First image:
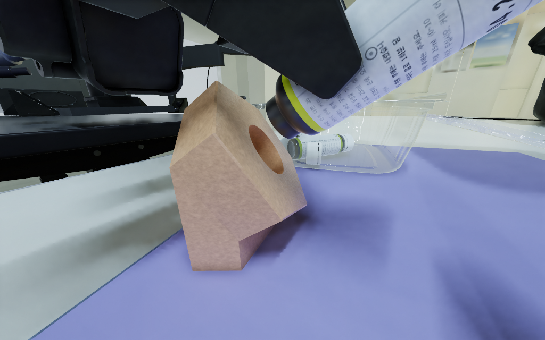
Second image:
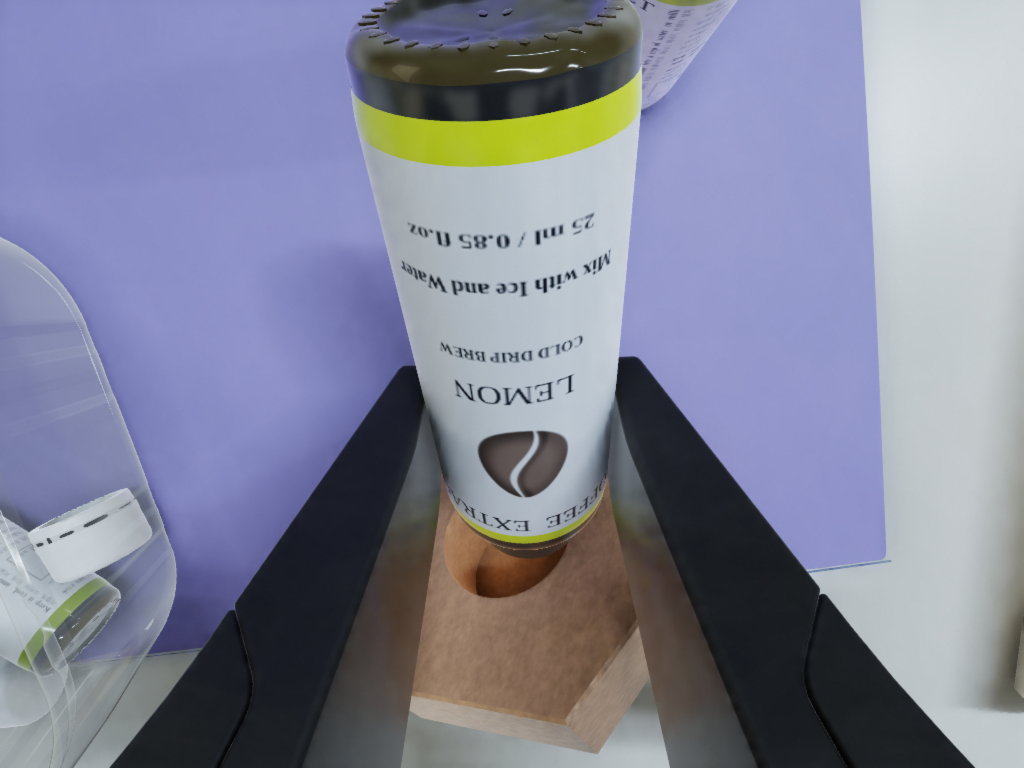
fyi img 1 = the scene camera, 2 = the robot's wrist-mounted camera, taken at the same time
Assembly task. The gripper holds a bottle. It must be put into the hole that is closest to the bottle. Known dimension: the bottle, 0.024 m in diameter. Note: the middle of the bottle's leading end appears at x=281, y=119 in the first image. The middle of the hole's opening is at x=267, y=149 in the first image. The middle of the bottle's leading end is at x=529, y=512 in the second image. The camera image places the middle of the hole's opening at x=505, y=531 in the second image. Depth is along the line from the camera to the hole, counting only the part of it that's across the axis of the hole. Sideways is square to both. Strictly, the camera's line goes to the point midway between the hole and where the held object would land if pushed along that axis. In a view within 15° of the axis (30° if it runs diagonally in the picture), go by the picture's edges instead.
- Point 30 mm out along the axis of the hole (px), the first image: x=329, y=108
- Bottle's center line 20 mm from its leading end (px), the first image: x=328, y=83
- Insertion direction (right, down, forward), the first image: [-0.81, 0.48, 0.34]
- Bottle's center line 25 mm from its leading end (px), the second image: x=521, y=407
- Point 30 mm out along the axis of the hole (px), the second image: x=439, y=436
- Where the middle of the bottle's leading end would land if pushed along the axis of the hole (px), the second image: x=552, y=550
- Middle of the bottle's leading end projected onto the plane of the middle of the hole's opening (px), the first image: x=253, y=139
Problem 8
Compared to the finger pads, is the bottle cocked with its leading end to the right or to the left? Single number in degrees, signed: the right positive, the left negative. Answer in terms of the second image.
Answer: 0.7
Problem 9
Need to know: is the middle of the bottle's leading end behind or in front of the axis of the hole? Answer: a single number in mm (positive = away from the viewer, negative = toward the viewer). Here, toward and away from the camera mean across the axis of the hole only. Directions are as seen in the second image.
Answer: -9.0
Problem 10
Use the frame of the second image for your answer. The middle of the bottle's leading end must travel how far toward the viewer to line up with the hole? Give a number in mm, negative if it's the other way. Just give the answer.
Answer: -9.0
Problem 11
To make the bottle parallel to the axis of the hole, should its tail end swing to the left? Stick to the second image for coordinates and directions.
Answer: Yes
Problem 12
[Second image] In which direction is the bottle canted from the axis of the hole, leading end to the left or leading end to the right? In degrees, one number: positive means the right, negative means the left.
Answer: -14.1
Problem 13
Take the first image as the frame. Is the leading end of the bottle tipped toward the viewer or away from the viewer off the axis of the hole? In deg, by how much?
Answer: Away, 15.5°
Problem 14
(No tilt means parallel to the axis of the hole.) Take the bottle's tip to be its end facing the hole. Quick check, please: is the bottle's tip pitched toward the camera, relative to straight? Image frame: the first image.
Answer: No
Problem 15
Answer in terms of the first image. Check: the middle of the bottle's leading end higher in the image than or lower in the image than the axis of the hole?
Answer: Higher
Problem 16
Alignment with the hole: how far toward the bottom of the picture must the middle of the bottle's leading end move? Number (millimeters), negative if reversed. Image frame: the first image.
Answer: 6.7
